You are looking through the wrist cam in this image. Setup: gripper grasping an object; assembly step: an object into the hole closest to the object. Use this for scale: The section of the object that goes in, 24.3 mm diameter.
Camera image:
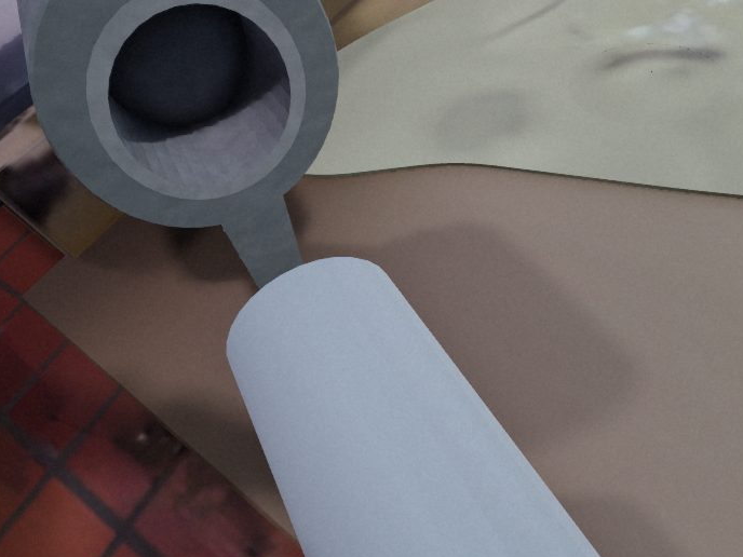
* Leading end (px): [312, 324]
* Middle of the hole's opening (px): [207, 107]
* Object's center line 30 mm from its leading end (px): [432, 537]
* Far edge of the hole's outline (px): [246, 174]
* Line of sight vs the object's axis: 54.6°
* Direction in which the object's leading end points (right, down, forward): [-0.44, -0.69, 0.57]
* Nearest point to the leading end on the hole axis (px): [294, 244]
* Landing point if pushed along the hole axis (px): [233, 188]
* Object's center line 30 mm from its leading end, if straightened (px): [435, 535]

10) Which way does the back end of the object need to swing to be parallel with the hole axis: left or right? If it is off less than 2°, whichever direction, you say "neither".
neither

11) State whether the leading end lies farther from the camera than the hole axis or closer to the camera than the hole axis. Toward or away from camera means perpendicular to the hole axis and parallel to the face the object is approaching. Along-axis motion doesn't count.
Farther
